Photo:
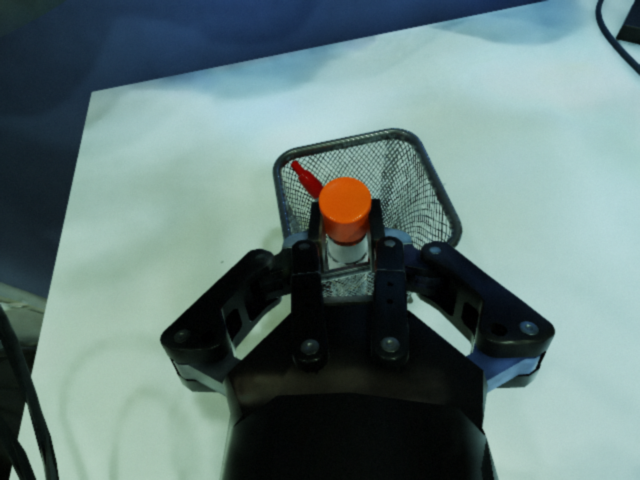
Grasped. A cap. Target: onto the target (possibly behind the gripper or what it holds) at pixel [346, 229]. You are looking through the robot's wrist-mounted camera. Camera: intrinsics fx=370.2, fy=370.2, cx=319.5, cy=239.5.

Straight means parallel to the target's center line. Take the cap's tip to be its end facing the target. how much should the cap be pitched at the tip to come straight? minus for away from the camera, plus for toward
+10°
